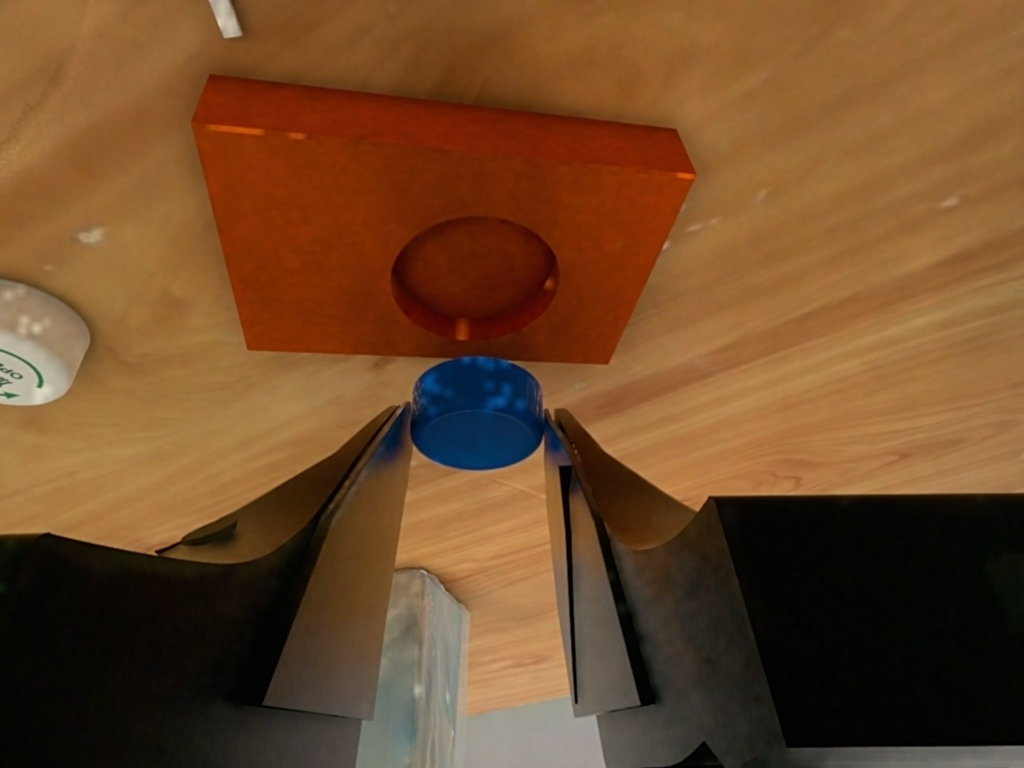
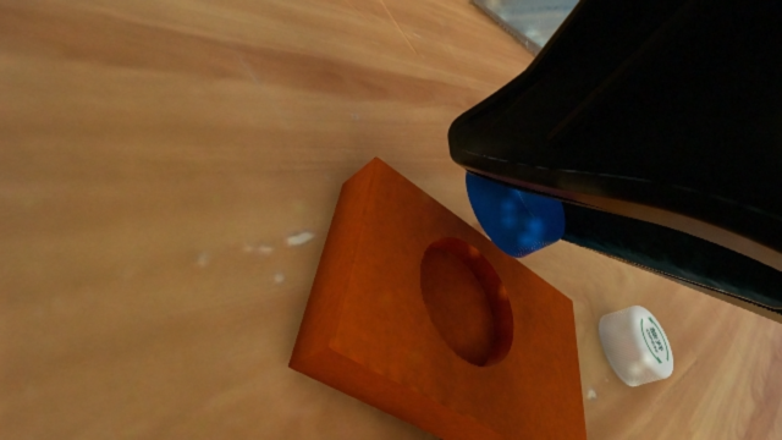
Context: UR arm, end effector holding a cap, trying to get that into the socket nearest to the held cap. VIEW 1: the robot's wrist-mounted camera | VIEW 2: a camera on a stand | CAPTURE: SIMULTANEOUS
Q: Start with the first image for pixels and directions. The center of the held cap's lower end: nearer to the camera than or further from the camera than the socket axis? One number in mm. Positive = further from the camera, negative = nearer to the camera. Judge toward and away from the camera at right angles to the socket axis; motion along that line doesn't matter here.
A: 24
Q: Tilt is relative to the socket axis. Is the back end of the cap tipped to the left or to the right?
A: left
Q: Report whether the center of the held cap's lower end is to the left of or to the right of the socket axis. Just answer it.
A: left
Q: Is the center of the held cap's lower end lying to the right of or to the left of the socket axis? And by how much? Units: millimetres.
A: left, 1 mm
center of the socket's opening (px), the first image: (476, 284)
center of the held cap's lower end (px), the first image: (477, 397)
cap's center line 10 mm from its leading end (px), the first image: (477, 433)
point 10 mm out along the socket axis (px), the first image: (478, 319)
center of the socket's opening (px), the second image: (469, 298)
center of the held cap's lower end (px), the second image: (499, 207)
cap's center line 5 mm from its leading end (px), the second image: (514, 200)
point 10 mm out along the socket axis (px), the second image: (498, 285)
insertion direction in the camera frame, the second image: [-0.64, 0.43, 0.63]
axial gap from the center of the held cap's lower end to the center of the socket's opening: 12 mm
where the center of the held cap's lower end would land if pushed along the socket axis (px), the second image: (466, 226)
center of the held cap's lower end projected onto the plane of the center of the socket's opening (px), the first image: (475, 356)
